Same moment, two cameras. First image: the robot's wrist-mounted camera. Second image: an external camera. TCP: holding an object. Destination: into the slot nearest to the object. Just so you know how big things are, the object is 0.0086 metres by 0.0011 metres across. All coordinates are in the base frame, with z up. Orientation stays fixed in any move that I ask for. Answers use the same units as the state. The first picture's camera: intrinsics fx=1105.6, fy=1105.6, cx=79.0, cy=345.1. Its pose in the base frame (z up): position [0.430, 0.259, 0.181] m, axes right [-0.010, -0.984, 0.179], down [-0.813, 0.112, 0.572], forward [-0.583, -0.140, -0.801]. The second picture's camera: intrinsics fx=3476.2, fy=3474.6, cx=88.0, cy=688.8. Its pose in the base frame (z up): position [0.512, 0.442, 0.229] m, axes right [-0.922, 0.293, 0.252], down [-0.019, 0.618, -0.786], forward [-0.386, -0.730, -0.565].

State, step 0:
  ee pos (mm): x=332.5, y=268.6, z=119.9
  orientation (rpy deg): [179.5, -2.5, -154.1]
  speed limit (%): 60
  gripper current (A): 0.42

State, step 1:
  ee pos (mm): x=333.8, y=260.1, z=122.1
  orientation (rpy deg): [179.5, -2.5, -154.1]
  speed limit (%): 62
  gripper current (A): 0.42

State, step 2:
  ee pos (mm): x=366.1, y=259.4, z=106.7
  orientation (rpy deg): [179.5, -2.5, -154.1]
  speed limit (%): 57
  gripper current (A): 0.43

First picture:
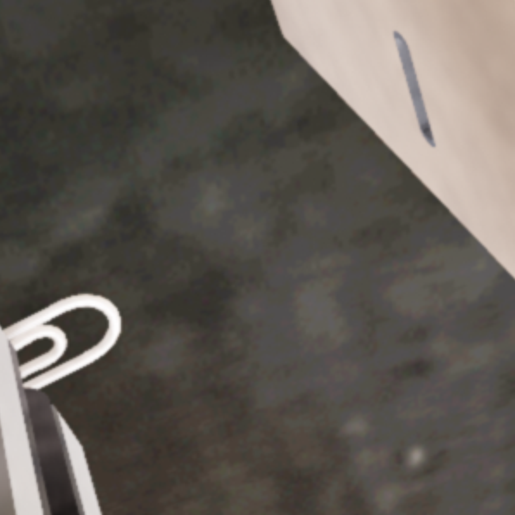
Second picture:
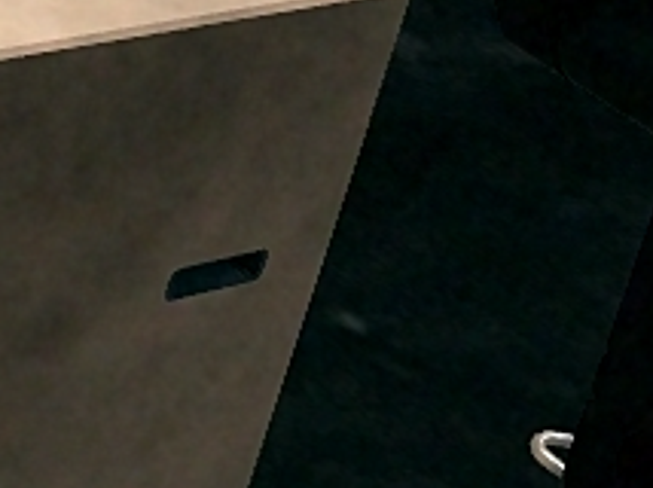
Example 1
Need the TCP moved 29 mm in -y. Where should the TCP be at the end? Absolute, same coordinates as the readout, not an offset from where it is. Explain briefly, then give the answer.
Now at x=366.1, y=259.4, z=106.7
Move by x=0.0, y=-29.0, z=0.0
x: 366.1 + 0.0 = 366.1
y: 259.4 - 29.0 = 230.4
z: 106.7 + 0.0 = 106.7
So: x=366.1, y=230.4, z=106.7
